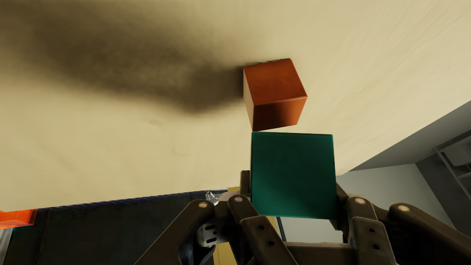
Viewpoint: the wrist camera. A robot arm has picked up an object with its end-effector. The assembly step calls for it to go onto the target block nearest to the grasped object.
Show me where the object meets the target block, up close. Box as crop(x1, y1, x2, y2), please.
crop(190, 55, 400, 265)
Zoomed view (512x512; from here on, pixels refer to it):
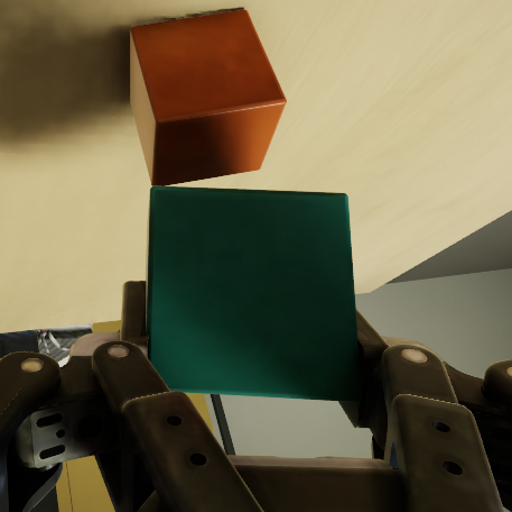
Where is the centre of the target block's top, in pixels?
(214, 149)
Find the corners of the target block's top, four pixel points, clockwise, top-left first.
(156, 122), (290, 100), (261, 171), (150, 190)
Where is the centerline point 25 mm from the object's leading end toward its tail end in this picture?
(233, 293)
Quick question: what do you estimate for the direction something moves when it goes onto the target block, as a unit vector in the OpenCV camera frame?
[-0.18, -0.86, 0.49]
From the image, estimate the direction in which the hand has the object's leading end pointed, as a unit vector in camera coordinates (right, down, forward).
[0.05, -0.97, 0.24]
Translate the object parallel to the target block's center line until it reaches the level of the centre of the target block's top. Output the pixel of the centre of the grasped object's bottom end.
(214, 149)
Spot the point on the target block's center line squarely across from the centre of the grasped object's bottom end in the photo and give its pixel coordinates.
(233, 207)
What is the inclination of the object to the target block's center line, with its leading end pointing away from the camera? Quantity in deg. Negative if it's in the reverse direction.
-11
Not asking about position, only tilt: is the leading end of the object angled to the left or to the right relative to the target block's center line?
right
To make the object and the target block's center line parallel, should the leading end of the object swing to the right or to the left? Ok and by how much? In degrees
left, 17°
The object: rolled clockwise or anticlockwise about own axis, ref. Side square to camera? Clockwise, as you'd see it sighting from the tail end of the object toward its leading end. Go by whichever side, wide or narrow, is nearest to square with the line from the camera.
clockwise
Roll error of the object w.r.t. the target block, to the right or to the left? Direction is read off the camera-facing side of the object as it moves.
left
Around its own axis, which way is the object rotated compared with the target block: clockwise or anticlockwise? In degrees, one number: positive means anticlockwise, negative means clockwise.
2
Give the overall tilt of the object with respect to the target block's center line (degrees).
21°
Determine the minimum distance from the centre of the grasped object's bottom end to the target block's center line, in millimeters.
0.1 mm
